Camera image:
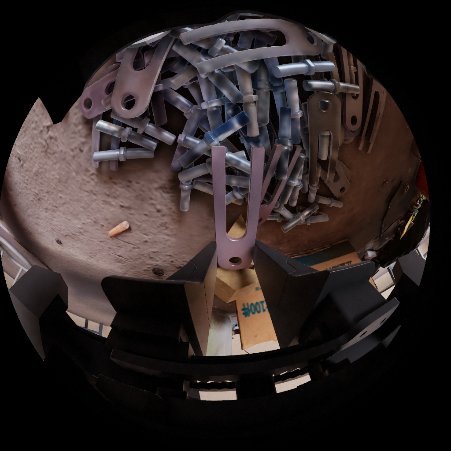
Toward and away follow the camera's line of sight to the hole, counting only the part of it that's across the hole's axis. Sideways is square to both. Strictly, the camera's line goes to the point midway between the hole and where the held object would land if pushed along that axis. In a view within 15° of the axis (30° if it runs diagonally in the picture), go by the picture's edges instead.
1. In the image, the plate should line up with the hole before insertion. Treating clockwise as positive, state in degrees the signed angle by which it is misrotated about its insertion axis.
-7°
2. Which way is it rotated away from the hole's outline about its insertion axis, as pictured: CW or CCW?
CCW
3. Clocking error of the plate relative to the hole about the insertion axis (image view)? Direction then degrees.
CCW 7 deg
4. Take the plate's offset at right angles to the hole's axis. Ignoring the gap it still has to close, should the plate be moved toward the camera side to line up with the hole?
No
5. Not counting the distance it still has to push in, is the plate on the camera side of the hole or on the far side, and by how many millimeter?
On the camera side, 7.0 mm.
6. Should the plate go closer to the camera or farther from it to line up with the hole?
Farther
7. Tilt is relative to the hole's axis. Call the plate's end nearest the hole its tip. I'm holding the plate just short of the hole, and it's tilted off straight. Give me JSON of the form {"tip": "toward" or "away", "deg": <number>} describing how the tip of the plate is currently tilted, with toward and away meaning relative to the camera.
{"tip": "toward", "deg": 7}
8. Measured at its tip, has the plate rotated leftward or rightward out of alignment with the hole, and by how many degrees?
Rightward, 14°
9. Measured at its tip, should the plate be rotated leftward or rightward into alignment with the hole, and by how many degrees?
Leftward, 14°
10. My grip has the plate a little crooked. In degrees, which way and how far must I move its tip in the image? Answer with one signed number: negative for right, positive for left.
14°
